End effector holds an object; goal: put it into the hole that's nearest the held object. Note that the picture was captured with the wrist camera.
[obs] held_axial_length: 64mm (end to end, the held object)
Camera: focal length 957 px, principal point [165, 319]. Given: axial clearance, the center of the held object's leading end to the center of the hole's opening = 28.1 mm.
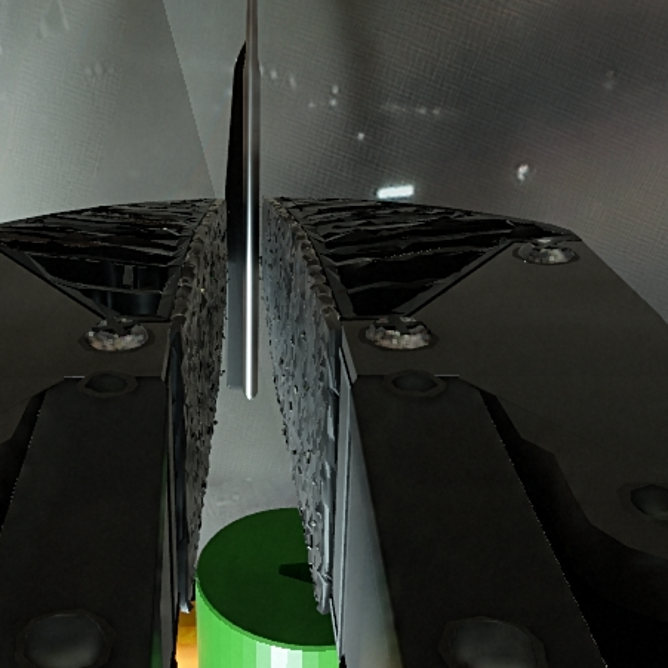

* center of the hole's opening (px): [304, 569]
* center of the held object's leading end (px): [242, 395]
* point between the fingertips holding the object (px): [243, 233]
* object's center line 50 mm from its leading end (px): [243, 79]
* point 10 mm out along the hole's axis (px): [305, 519]
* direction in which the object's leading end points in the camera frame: [0.03, 0.90, 0.44]
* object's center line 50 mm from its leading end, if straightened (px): [240, 77]
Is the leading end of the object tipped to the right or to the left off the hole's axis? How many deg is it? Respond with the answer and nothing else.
left, 1 degree
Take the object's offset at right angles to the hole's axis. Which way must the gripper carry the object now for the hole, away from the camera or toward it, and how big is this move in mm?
Toward the camera, 7 mm.
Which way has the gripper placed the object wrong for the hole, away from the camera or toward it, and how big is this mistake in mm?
Away from the camera, 7 mm.
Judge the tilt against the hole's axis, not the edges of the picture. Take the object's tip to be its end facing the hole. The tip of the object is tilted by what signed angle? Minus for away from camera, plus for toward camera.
-2°
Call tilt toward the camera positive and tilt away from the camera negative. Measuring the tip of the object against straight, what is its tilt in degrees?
-2°
